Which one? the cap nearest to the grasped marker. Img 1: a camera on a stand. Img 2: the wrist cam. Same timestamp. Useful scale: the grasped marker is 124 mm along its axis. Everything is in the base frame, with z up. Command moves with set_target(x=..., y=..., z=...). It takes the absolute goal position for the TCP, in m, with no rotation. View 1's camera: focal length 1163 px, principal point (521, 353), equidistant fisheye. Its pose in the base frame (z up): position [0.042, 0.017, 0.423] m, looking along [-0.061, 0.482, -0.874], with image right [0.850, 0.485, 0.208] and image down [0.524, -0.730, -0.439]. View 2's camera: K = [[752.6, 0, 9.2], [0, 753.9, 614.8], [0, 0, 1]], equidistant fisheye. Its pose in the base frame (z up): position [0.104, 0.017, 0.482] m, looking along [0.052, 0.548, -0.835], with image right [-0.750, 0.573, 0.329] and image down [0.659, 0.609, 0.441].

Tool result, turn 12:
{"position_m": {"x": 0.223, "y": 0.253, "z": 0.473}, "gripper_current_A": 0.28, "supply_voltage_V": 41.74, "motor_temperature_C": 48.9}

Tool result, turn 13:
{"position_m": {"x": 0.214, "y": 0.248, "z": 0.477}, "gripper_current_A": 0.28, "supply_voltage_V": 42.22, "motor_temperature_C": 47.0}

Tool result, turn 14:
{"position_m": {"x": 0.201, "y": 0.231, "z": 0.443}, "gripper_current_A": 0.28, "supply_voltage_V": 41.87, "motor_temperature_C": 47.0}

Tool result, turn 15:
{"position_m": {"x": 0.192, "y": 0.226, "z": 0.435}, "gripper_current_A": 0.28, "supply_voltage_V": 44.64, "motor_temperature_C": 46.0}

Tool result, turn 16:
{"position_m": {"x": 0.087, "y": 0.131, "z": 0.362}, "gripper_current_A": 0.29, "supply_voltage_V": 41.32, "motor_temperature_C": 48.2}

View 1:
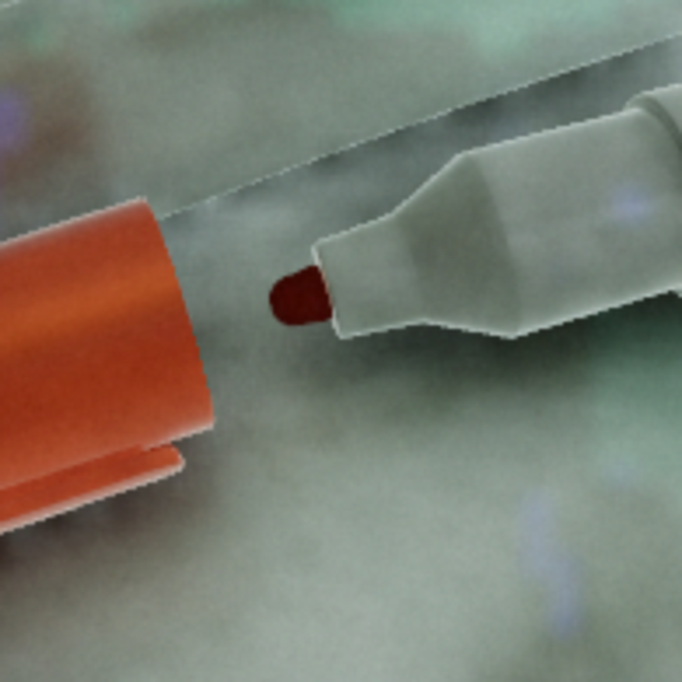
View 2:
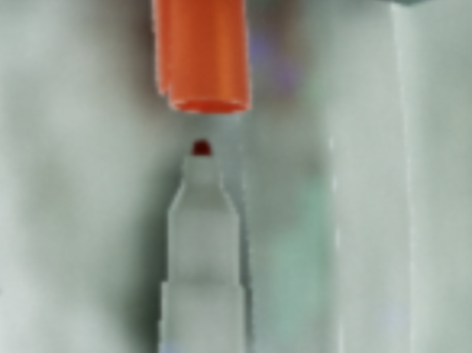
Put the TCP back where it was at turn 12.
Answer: set_target(x=0.223, y=0.253, z=0.473)
